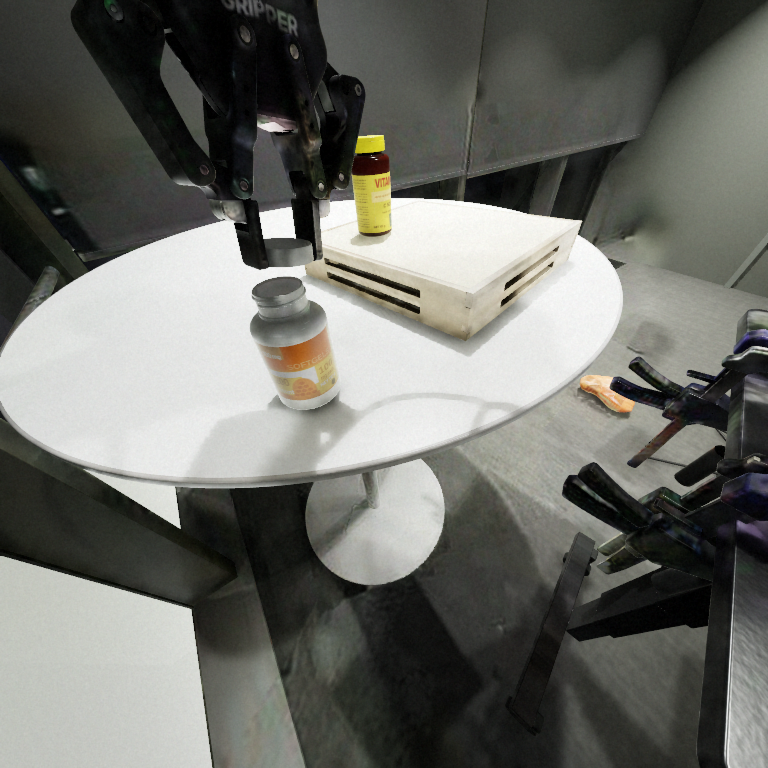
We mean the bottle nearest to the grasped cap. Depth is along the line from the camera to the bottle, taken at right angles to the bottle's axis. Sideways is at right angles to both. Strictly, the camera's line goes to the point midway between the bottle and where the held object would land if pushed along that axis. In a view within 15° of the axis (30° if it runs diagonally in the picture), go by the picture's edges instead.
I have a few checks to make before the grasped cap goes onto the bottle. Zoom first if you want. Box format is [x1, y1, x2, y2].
[220, 210, 350, 340]
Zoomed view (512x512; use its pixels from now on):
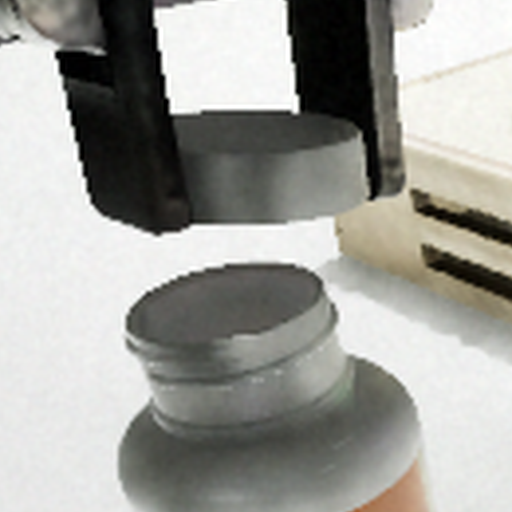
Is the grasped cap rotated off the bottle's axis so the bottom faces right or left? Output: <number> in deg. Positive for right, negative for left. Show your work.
Bottom at x=253, y=196
10 mm back along its center line: x=244, y=136
If it were straight, that would be at x=236, y=138
The difference has a component of 8.1 px right
At about 5.89 px/mm, that's 8.1 / 5.89 = 1.4 mm
Its upper end leans asin(1.4 / 10) = 8° that way, so its bottom points left
Final answer: -8
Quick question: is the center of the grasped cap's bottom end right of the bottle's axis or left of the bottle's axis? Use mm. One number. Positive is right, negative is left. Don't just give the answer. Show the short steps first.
Bottom at x=253, y=196, bottle at x=225, y=300
Gap along the axis ≈ 11.7 mm
Pushed straight on, it lands at x=272, y=260
Its miss has a component of 57.0 px right
Scale that way ≈ 5.67 px/mm
Offset = 57.0 / 5.67 = 10.1 mm
Final answer: 10.1
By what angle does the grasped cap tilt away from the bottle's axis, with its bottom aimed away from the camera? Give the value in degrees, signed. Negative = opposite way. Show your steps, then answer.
If it were straight, the grasped cap would be seen about 72° from end-on
It's seen about 77° from end-on
Its upper end leans 77 - 72 = 5° away from the camera, so its bottom points towards the camera
Final answer: -5
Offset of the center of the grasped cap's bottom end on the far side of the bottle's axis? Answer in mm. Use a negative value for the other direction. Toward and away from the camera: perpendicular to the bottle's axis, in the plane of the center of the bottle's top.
13.7
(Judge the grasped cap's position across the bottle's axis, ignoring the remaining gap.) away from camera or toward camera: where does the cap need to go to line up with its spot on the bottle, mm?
toward camera, 13.7 mm
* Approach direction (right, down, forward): [0.06, 0.73, 0.68]
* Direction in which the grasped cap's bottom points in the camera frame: [-0.04, 0.81, 0.59]
